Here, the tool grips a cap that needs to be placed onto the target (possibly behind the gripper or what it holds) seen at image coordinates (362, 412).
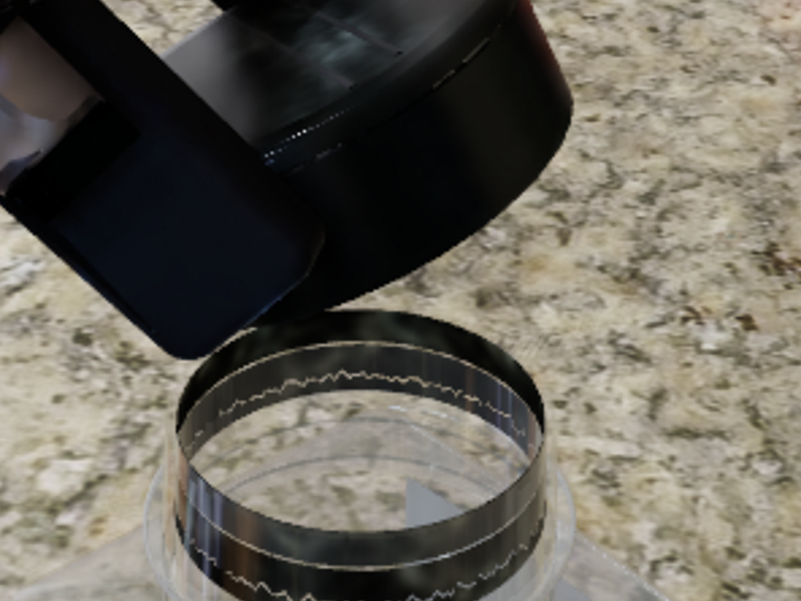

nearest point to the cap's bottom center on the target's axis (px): [364, 202]
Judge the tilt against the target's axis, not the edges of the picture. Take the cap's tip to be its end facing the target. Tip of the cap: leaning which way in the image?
Right
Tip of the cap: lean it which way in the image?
Left
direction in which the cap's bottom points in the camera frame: [0.39, 0.79, 0.47]
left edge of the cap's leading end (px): [152, 281]
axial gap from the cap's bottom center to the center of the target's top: 3.06 cm
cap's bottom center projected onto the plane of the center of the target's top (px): [359, 401]
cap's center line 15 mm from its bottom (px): [303, 83]
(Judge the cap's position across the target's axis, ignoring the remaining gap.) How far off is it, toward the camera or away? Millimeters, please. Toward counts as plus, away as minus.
-2.3 mm
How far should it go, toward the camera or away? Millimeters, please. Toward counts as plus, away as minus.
+2.3 mm
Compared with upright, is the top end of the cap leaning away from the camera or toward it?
away
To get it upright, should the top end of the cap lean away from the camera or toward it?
toward
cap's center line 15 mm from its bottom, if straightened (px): [361, 78]
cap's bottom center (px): [361, 192]
